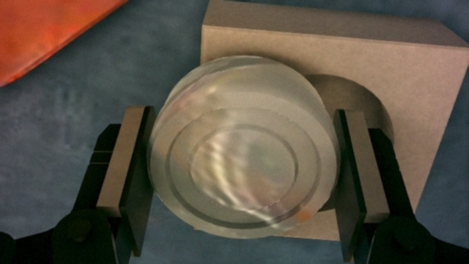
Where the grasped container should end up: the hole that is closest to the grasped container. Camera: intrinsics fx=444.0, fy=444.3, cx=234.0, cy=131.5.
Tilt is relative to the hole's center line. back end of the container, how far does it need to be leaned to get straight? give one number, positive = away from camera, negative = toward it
-4°

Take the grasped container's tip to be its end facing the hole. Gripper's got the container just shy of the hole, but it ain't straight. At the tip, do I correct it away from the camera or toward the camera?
Away

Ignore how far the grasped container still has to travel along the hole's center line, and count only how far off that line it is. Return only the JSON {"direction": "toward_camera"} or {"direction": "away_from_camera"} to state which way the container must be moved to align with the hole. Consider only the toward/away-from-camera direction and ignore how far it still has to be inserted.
{"direction": "away_from_camera"}

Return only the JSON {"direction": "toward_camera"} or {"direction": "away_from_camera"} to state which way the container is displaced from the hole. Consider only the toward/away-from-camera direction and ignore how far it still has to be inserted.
{"direction": "toward_camera"}
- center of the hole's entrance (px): x=311, y=149
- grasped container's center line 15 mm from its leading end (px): x=243, y=158
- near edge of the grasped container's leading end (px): x=231, y=54
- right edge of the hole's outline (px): x=394, y=140
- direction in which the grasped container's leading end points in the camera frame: [0.03, -0.55, 0.83]
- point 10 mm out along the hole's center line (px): x=315, y=166
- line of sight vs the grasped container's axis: 33 deg
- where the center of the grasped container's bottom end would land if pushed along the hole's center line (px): x=244, y=121
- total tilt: 4 deg
